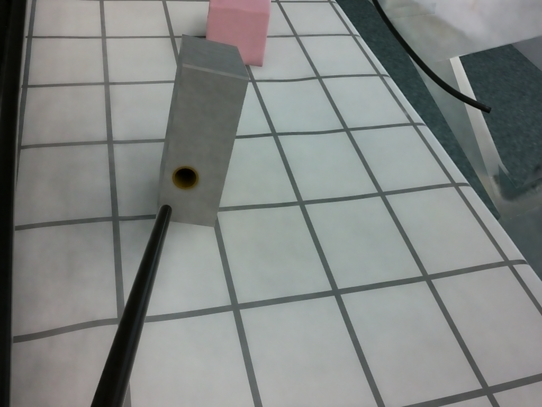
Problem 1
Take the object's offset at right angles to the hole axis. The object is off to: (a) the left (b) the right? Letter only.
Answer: a
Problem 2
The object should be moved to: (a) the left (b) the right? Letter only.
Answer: b
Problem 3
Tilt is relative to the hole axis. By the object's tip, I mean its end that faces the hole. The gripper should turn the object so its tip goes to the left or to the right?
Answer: So the tip goes to the left.
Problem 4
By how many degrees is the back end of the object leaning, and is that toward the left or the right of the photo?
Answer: 7°, toward the left.
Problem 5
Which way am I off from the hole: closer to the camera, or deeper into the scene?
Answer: Deeper into the scene.
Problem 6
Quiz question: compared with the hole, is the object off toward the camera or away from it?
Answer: Away from it
